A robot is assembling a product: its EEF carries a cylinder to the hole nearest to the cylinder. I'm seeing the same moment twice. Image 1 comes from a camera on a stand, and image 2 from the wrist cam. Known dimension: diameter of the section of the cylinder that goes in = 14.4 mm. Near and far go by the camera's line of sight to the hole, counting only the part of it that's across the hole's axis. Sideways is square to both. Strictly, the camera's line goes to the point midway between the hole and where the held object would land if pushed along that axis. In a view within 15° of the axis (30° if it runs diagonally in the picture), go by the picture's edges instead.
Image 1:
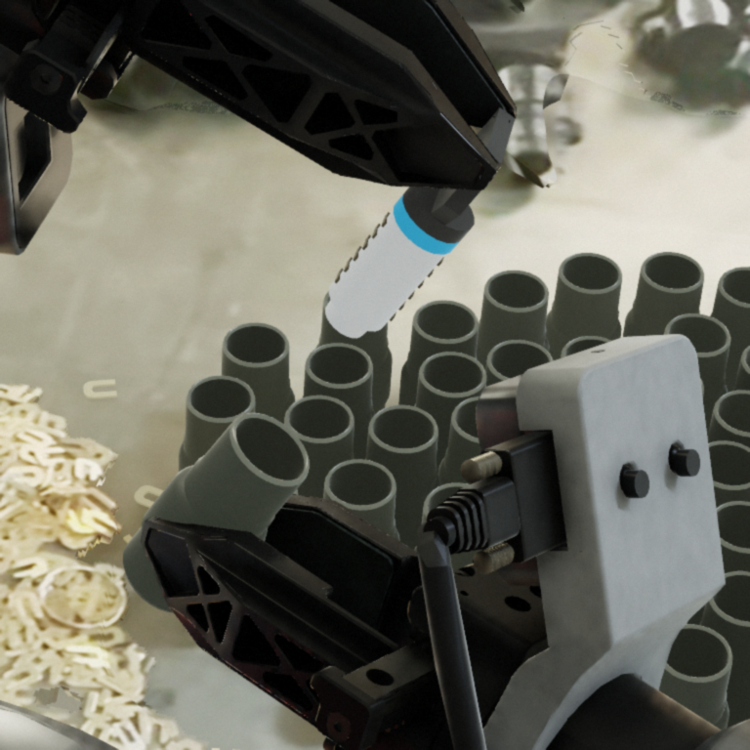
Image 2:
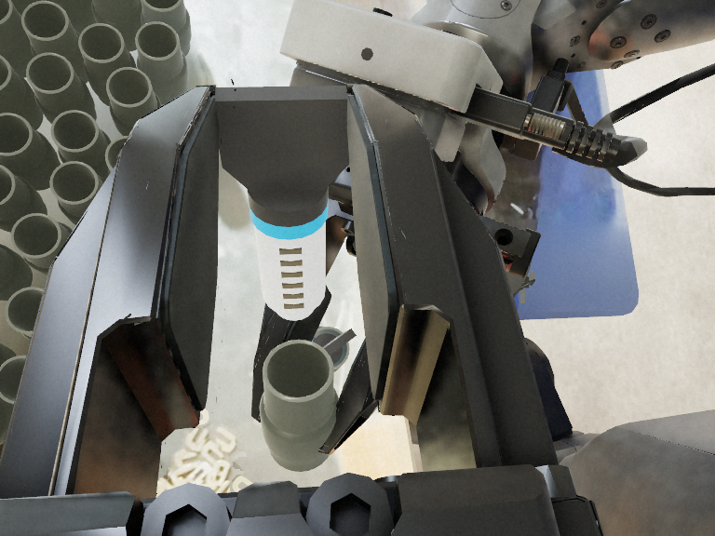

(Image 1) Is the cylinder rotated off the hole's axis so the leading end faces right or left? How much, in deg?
left, 1°
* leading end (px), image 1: (344, 320)
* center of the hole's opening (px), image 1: (271, 447)
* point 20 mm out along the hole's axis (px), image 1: (318, 391)
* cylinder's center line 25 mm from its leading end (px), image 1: (409, 244)
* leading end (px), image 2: (294, 303)
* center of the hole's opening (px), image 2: (298, 368)
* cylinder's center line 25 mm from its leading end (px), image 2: (290, 230)
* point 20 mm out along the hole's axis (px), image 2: (296, 329)
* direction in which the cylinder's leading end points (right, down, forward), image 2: [-0.04, 0.65, 0.76]
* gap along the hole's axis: 39 mm
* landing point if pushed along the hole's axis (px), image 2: (299, 385)
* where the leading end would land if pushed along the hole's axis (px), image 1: (250, 433)
